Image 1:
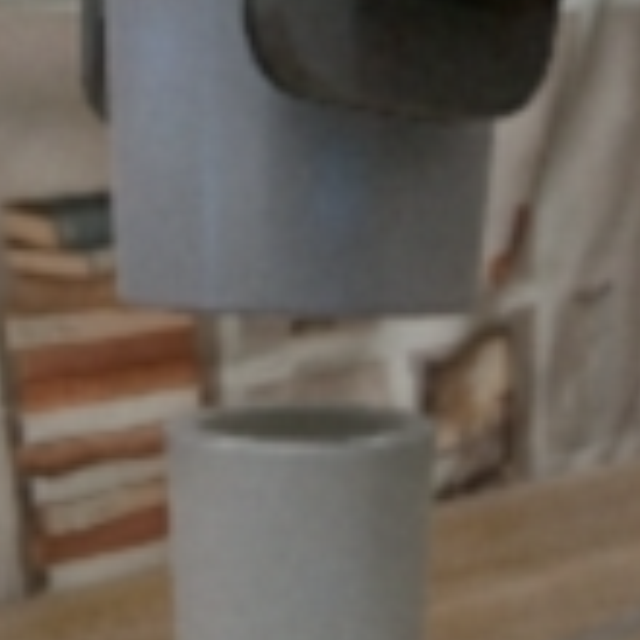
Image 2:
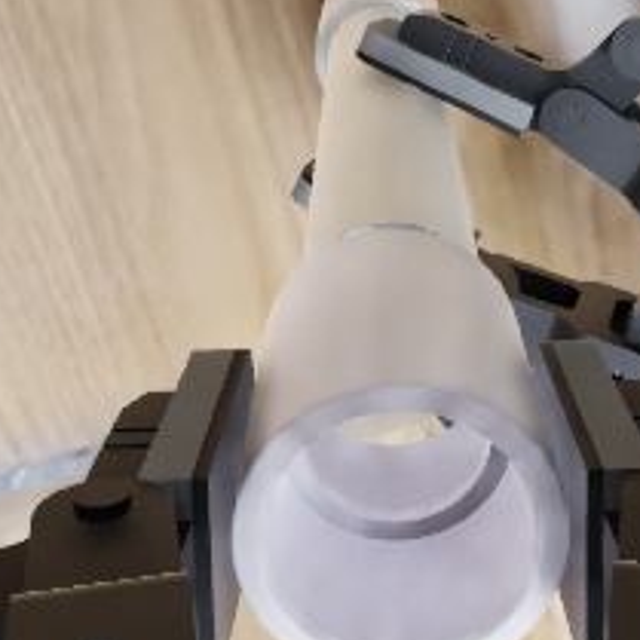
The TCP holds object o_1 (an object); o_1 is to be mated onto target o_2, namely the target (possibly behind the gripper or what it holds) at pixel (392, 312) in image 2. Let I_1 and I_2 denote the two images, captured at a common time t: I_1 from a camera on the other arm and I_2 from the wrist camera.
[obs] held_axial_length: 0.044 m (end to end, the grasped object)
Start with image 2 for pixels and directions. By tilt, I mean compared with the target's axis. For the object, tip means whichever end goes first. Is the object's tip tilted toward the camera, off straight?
No.

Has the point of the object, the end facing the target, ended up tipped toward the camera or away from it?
Away from it

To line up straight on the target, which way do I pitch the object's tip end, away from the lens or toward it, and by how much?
Toward the lens, 1.8°
